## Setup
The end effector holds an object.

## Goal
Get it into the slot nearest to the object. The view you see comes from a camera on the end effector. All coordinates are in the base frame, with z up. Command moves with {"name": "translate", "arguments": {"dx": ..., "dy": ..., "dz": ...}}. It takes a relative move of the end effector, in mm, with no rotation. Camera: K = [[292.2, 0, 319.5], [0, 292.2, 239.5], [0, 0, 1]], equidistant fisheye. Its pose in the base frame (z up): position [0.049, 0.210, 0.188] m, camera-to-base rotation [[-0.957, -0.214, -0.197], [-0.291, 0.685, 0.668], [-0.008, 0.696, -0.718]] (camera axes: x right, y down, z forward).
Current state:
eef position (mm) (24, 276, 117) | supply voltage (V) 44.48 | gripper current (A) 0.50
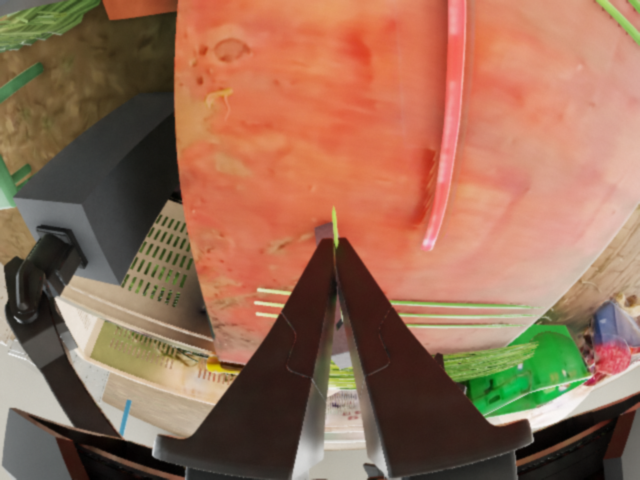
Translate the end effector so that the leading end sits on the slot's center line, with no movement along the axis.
{"name": "translate", "arguments": {"dx": 2, "dy": 2, "dz": 0}}
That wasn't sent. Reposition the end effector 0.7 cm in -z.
{"name": "translate", "arguments": {"dx": 0, "dy": 0, "dz": -7}}
